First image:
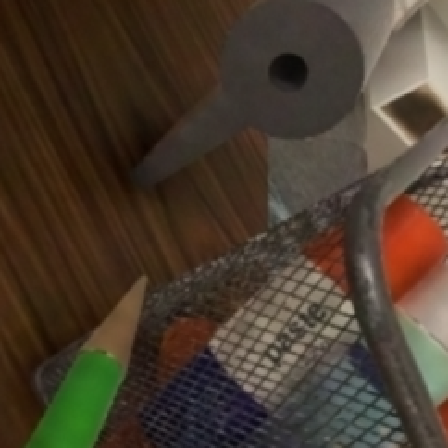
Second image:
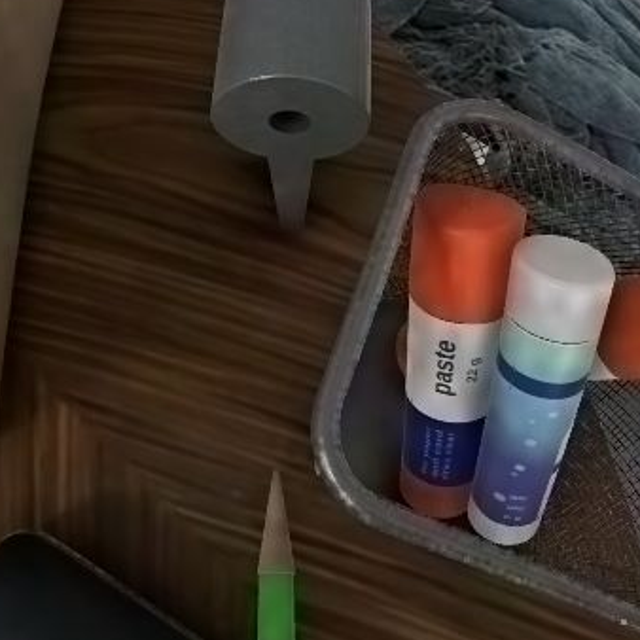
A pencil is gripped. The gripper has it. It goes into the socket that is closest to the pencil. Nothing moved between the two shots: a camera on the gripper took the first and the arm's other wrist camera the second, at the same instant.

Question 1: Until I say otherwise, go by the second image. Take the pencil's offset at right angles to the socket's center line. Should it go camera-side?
Yes.
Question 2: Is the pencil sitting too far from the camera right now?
Yes
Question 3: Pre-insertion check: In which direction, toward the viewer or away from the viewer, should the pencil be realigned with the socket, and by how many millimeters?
Toward the viewer, 4 mm
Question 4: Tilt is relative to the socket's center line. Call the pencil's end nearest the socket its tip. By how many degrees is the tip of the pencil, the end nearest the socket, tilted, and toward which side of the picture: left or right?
4° to the left
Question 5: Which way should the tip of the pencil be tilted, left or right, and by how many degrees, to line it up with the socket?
Right, 4 degrees
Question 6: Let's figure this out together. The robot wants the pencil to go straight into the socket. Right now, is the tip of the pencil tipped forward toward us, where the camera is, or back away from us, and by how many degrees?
Back away from us, 7 degrees.
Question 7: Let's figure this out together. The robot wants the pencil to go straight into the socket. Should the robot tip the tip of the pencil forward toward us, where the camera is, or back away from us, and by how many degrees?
Forward toward us, 7 degrees.
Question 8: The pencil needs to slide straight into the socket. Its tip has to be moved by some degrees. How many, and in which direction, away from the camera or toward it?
7 degrees, toward the camera.
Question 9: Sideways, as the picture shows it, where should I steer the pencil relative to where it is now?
Further left
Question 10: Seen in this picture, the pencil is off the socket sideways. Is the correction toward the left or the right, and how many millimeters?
Toward the left, 3 mm
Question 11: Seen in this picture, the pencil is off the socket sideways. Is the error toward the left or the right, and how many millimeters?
Toward the right, 3 mm
